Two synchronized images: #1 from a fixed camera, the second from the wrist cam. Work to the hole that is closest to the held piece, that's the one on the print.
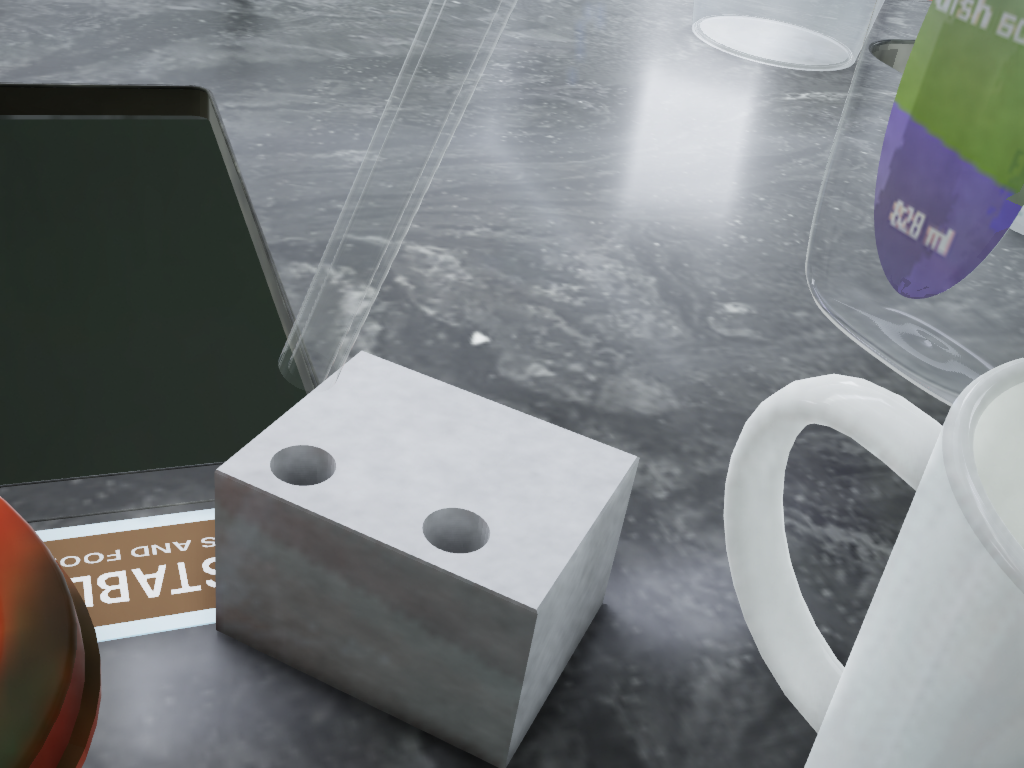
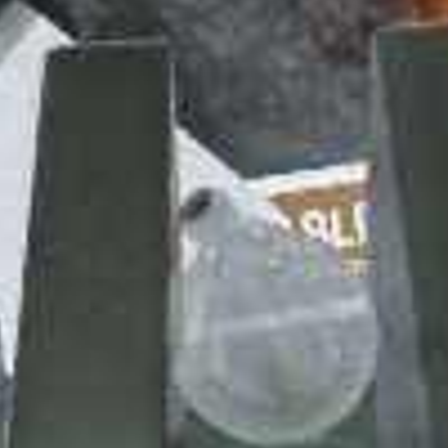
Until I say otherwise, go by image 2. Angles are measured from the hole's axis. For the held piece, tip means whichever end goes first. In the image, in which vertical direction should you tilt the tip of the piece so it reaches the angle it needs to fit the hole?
Up
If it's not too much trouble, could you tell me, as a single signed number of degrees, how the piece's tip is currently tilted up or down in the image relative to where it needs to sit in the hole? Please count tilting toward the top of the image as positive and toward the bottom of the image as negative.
-12°
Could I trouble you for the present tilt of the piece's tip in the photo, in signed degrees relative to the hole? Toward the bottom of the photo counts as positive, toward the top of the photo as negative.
+12°
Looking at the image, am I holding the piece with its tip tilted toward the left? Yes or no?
No
